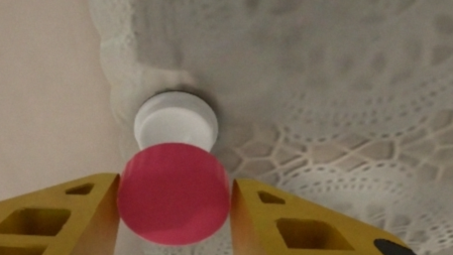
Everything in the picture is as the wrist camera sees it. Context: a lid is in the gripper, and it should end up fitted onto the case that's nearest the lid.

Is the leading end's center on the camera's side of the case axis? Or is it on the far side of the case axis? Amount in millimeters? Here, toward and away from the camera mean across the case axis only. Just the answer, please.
8.1 mm to the camera's side
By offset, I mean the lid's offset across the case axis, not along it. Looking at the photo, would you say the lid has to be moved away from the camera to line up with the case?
Yes
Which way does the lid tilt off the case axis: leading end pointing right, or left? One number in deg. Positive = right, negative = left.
0
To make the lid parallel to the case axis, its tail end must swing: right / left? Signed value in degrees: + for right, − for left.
0
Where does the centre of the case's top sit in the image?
(175, 140)
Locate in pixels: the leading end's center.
(174, 185)
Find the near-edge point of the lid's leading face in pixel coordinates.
(177, 141)
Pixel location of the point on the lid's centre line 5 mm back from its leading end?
(173, 199)
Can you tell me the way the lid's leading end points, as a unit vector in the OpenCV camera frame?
[0.02, -0.47, 0.88]
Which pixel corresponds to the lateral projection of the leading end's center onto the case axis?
(170, 207)
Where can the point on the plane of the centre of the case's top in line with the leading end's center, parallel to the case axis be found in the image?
(178, 120)
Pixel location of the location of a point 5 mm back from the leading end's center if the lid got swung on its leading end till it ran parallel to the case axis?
(174, 199)
